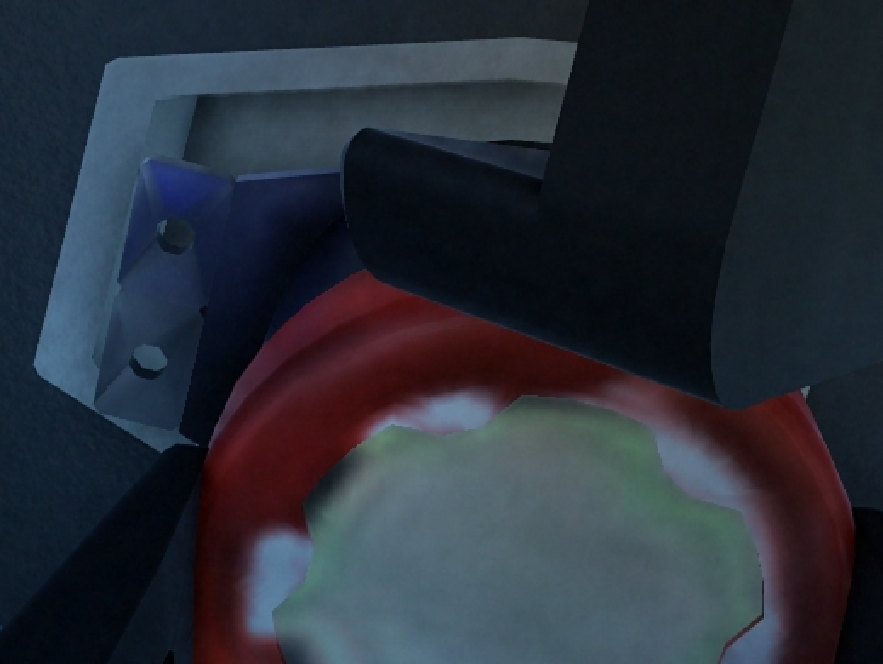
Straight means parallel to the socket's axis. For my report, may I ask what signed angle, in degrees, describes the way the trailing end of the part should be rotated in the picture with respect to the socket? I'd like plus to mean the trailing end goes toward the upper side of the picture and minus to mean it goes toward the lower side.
+13°
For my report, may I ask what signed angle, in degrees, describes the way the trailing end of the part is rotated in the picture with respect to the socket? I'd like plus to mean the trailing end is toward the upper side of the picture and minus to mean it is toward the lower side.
-13°
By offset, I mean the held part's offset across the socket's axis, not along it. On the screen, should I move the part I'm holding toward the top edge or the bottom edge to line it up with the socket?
top
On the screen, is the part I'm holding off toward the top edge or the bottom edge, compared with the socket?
bottom
